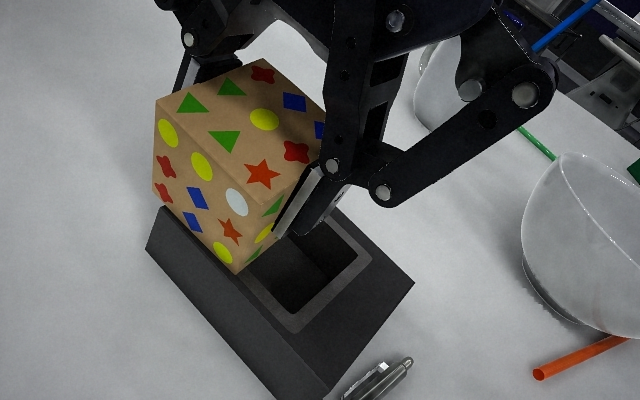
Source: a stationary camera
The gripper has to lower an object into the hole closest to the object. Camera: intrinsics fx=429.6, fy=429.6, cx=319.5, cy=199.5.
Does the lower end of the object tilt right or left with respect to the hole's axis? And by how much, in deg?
right, 4°

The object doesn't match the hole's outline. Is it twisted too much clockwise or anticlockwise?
anticlockwise

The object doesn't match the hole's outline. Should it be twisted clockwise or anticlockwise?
clockwise

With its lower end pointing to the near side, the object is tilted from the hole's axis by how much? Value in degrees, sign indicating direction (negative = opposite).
-12

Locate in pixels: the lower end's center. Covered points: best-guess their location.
(236, 201)

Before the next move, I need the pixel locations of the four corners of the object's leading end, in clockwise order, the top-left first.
(150, 191), (238, 141), (313, 211), (234, 277)

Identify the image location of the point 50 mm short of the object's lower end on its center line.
(260, 129)

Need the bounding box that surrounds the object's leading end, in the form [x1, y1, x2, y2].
[150, 141, 313, 277]

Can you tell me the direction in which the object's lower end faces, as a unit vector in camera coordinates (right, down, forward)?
[-0.33, 0.55, 0.76]

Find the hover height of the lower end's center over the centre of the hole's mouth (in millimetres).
5.4 mm

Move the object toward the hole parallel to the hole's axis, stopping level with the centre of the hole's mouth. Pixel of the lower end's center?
(232, 209)
